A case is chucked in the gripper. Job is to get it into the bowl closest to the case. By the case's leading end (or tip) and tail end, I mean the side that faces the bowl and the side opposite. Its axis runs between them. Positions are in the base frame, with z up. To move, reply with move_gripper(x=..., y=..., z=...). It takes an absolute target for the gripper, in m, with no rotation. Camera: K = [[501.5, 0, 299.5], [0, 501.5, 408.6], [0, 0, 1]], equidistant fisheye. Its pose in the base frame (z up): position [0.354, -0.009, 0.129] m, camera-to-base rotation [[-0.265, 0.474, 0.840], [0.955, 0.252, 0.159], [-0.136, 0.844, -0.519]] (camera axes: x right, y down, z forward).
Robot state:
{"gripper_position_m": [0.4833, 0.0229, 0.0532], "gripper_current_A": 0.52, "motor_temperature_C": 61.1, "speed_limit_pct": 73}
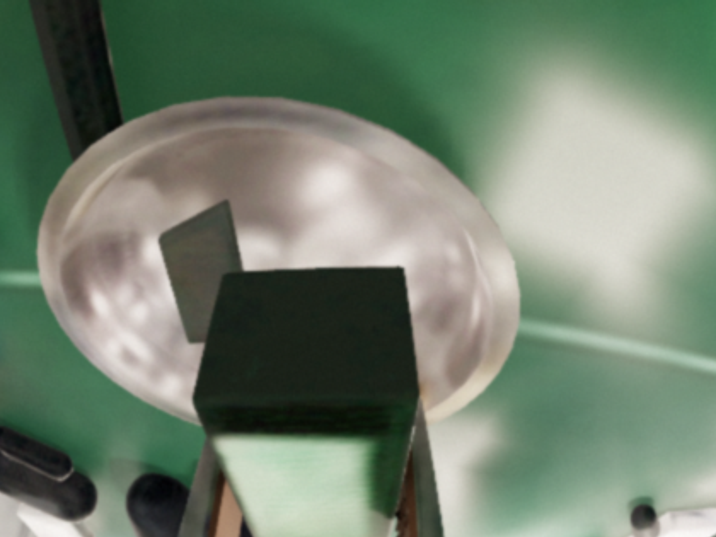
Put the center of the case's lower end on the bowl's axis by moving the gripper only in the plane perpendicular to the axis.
move_gripper(x=0.5040, y=0.0027, z=0.0532)
